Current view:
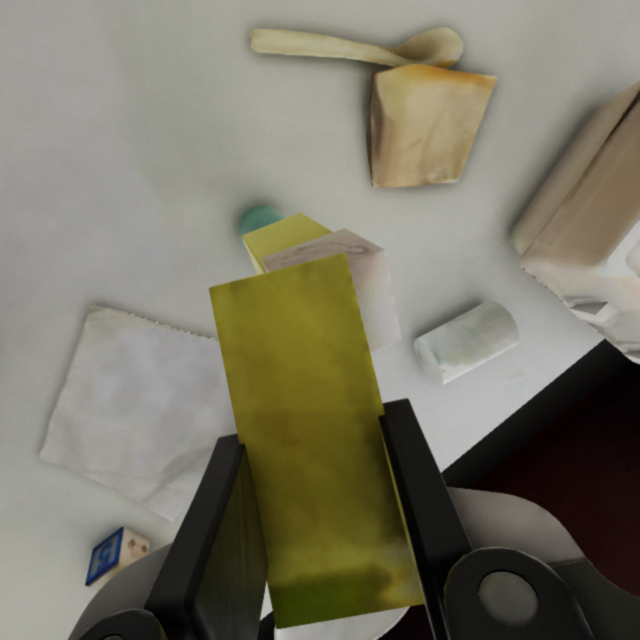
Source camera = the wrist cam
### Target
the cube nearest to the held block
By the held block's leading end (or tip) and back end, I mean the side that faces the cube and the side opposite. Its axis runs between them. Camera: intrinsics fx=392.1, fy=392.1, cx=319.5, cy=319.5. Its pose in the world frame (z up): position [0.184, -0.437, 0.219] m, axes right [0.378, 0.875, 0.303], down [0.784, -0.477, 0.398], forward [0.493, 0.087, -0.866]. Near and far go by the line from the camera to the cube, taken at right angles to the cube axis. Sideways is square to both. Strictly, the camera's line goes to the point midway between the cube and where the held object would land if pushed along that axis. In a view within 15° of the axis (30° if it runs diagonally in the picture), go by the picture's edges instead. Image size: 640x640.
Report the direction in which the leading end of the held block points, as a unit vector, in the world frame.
[0.21, 0.24, -0.95]
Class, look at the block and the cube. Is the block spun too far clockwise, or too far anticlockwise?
clockwise
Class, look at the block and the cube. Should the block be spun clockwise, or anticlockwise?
anticlockwise
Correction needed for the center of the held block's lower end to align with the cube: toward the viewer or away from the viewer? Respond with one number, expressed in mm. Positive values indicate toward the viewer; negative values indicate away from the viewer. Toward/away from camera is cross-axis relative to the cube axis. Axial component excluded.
2
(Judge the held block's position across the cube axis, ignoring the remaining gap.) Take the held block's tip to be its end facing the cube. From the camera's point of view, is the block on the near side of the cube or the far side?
The far side.
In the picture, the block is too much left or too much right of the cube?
Too much left
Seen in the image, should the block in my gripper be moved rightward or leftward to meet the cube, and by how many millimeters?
Rightward, 18 mm
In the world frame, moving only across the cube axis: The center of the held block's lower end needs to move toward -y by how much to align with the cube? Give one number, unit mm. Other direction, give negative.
-17
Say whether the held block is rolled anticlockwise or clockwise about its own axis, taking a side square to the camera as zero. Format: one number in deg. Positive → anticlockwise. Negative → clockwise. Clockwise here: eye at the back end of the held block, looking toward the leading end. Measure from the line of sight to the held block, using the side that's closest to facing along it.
16
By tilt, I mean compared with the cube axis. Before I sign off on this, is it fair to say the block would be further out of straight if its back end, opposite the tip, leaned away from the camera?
No
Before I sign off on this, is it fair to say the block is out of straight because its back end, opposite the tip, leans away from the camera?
No
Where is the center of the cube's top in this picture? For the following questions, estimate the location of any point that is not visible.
(347, 316)
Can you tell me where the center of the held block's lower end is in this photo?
(313, 395)
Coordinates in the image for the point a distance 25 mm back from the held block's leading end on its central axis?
(310, 470)
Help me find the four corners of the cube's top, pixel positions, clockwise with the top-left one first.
(278, 288), (386, 247), (404, 340), (311, 379)
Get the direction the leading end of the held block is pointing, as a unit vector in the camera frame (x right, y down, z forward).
[0.00, -0.33, 0.94]
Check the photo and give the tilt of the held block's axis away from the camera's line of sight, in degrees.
30°
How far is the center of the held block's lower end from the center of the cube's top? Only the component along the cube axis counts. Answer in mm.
16 mm
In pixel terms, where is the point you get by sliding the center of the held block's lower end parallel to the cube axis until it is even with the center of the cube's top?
(295, 360)
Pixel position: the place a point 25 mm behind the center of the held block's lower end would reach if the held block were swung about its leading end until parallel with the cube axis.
(354, 476)
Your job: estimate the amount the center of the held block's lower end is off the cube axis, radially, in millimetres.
18 mm
